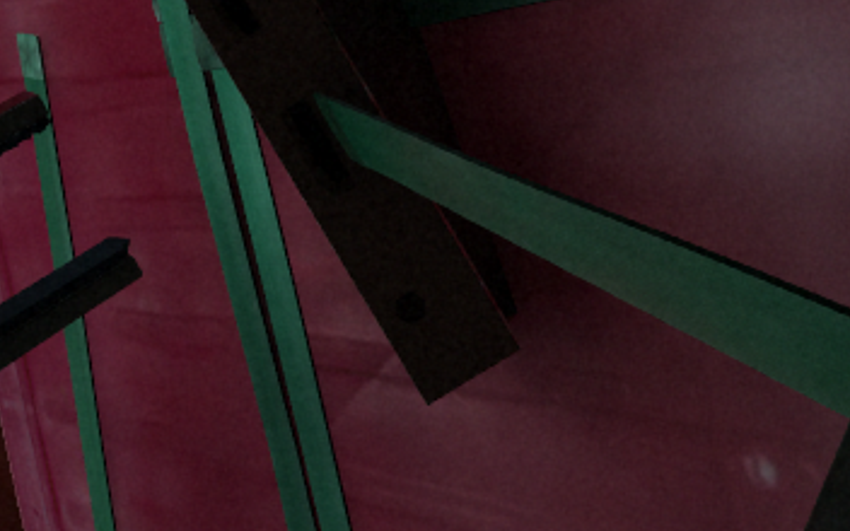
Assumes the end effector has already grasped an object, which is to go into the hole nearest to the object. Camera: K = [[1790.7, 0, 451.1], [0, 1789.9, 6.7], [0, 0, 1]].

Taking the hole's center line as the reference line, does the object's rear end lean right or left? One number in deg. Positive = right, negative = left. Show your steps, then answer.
Leading end at (333, 126)
50 mm back along its center line: (399, 157)
If it were straight, that would be at (330, 148)
The difference has a component of 69.4 px right
At about 5.81 px/mm, that's 69.4 / 5.81 = 11.9 mm
Its rear end leans asin(11.9 / 50) = 14° that way, so its leading end points left
Final answer: 14
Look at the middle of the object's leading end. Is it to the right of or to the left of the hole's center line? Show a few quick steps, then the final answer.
Leading end at (333, 126), hole at (316, 150)
Gap along the axis ≈ 2.1 mm
Pushed straight in, it lands at (333, 125)
Its miss has a component of 16.6 px right
Scale that way ≈ 4.99 px/mm
Offset = 16.6 / 4.99 = 3.3 mm
Final answer: Right
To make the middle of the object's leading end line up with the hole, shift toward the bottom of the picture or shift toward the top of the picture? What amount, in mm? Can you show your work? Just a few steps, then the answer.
Leading end at (333, 126), hole at (316, 150)
Gap along the axis ≈ 2.1 mm
Pushed straight in, it lands at (333, 125)
Its miss has a component of 24.7 px toward the top of the picture
Scale that way ≈ 4.98 px/mm
Offset = 24.7 / 4.98 = 5.0 mm
Final answer: 5.0 mm down
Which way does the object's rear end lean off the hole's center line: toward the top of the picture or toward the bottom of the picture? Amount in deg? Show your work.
Leading end at (333, 126)
50 mm back along its center line: (399, 157)
If it were straight, that would be at (330, 148)
The difference has a component of 10.9 px toward the bottom of the picture
At about 5.8 px/mm, that's 10.9 / 5.8 = 1.9 mm
Its rear end leans asin(1.9 / 50) = 2° that way, so its leading end points toward the top of the picture
Final answer: 2 degrees down
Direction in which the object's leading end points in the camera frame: [-0.29, -0.05, 0.96]
